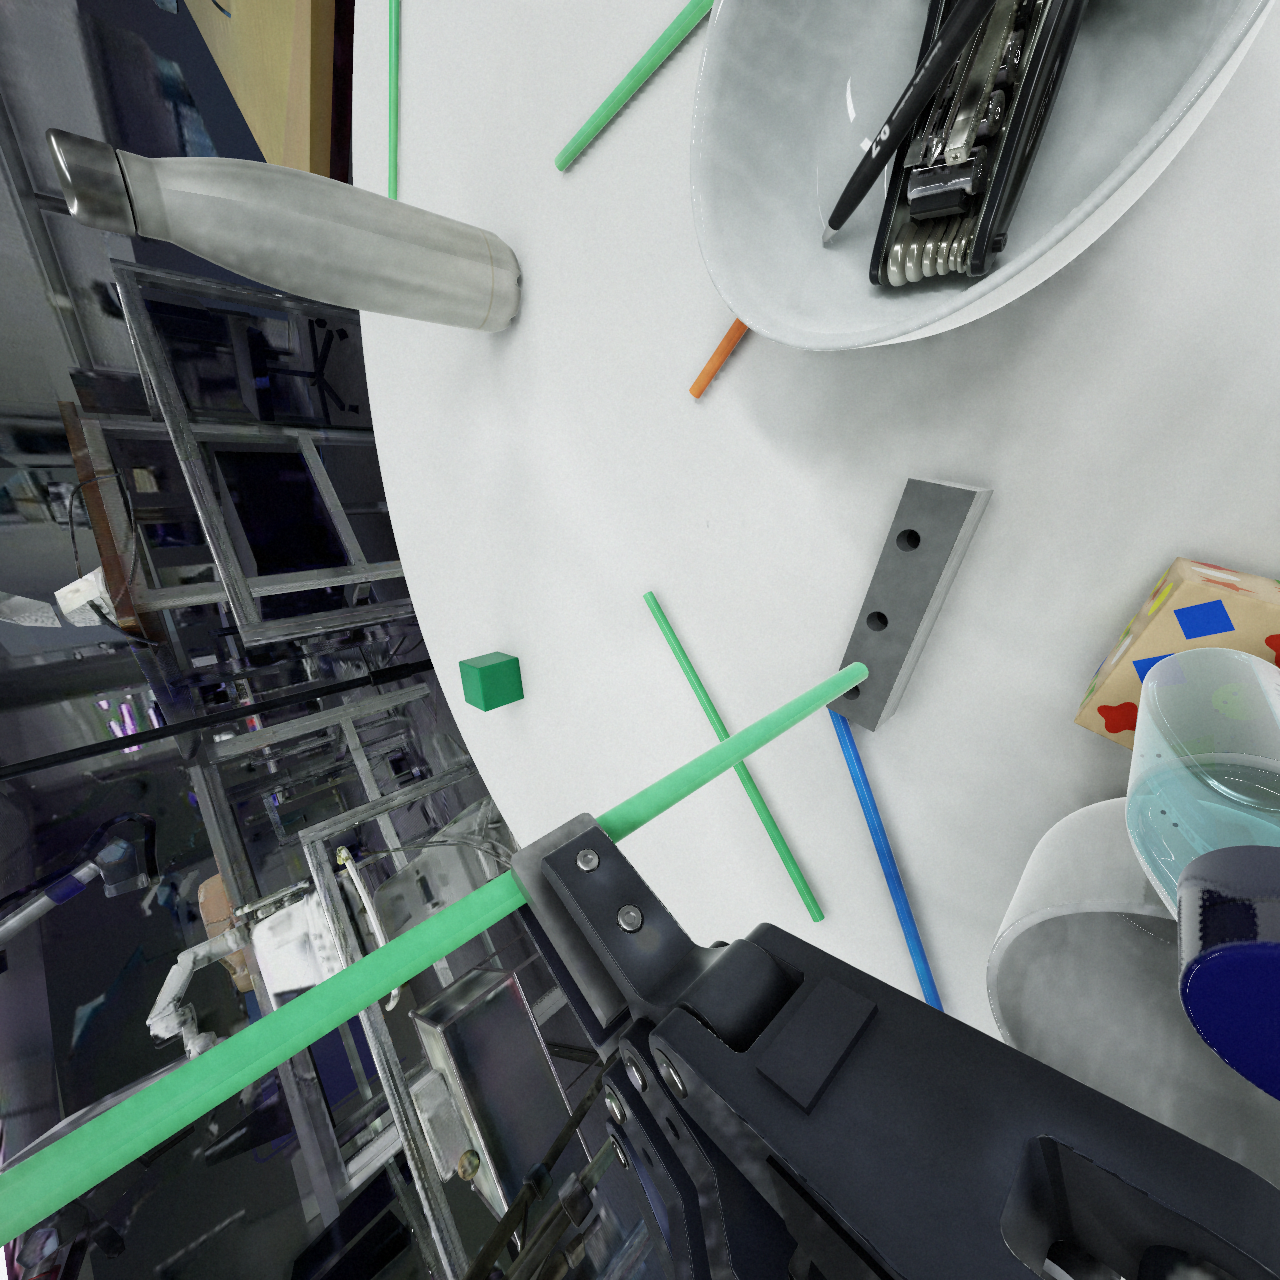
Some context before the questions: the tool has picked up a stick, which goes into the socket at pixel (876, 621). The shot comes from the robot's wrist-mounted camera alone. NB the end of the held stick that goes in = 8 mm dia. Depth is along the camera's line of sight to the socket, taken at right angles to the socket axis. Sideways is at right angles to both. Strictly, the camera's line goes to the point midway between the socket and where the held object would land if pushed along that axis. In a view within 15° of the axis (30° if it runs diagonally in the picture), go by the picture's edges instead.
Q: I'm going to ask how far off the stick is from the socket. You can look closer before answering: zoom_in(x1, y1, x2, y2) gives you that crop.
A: zoom_in(780, 570, 930, 720)
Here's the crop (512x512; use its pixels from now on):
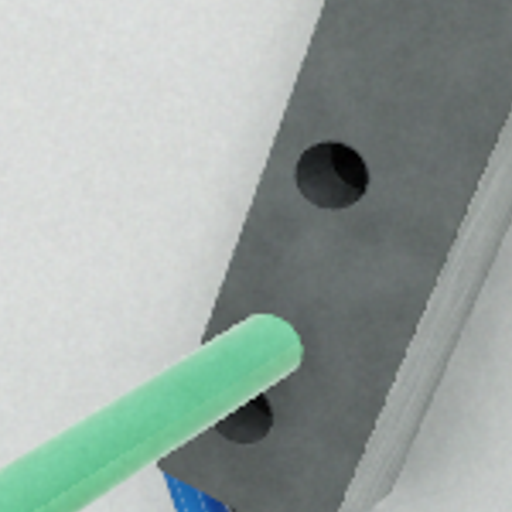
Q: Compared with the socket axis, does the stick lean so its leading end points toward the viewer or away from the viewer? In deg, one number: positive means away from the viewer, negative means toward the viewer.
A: -6
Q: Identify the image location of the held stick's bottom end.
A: [269, 345]
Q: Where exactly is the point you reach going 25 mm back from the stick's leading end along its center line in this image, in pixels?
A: [158, 415]
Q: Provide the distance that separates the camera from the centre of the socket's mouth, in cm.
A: 25.1 cm
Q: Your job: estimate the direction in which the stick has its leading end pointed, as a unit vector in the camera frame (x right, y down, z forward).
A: [0.76, -0.28, 0.58]
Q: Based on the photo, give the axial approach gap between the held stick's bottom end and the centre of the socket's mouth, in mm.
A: 34
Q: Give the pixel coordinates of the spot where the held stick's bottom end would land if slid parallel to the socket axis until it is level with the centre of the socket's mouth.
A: [374, 278]
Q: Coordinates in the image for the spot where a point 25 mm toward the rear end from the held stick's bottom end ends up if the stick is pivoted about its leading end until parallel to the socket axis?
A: [175, 405]
